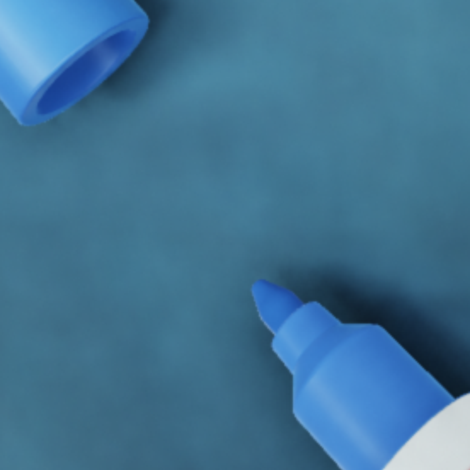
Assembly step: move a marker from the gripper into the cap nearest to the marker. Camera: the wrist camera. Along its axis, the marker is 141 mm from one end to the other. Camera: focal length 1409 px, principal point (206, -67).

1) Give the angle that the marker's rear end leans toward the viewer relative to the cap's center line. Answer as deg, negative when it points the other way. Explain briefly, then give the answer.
If it were straight, the marker would be seen about 87° from end-on
It's seen about 69° from end-on
Its rear end leans 87 - 69 = 18° toward the viewer, so its leading end points away from the viewer
=> 18
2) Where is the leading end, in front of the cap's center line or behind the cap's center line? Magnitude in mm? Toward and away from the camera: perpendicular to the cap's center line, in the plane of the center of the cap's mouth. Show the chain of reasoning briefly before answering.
Leading end at (255, 283), cap at (86, 72)
Gap along the axis ≈ 30.1 mm
Pushed straight in, it lands at (87, 82)
Its miss has a component of 9.0 px away from the viewer
Scale that way ≈ 2.03 px/mm
Offset = 9.0 / 2.03 = 4.4 mm
=> 4.4 mm behind
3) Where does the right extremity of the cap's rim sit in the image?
(133, 32)
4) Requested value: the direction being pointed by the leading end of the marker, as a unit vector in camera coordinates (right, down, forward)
[-0.64, -0.56, 0.53]
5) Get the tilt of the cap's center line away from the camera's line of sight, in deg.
76
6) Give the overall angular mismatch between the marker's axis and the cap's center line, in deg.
18
